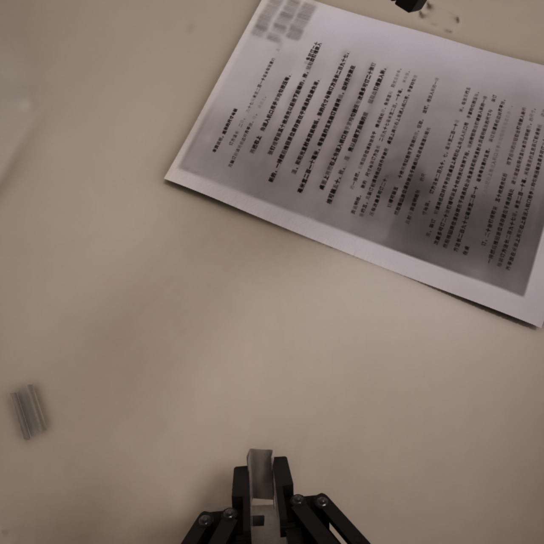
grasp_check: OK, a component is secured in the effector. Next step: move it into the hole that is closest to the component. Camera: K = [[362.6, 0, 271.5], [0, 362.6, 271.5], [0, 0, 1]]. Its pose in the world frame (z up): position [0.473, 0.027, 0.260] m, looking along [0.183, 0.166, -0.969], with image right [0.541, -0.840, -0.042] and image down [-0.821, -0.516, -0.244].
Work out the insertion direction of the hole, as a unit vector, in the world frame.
[-0.78, -0.56, -0.28]
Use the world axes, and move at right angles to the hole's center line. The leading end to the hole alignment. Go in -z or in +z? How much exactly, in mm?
0.8 mm +z
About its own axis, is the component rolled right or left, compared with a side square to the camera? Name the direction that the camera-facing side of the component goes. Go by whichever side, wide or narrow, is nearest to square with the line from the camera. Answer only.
Left
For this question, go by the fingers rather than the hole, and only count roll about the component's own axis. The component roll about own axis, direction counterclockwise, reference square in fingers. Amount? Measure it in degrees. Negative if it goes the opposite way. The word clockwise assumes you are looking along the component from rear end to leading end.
-13
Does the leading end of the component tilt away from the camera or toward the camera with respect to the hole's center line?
Away
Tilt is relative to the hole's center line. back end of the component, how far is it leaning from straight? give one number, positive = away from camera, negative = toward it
-7°
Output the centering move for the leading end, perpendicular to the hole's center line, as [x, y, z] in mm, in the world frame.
[-4.1, 5.2, 0.8]
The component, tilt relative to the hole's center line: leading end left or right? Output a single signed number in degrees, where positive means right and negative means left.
0
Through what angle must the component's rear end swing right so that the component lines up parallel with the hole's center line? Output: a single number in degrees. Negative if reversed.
0
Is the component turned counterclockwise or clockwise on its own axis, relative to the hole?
Clockwise
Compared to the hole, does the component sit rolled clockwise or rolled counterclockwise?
Clockwise
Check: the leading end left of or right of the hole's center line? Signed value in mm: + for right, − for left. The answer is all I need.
6.7
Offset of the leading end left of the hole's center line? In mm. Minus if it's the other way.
-6.7
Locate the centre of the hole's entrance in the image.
(250, 520)
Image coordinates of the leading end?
(263, 503)
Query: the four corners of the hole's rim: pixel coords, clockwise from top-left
(238, 516), (264, 515), (263, 525), (236, 526)
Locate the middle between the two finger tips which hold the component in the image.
(260, 471)
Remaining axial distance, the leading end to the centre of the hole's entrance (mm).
8.1 mm
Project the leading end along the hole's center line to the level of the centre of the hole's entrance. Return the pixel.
(264, 519)
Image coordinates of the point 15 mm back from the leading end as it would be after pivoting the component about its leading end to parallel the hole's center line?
(261, 474)
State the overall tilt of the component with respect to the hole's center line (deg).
7
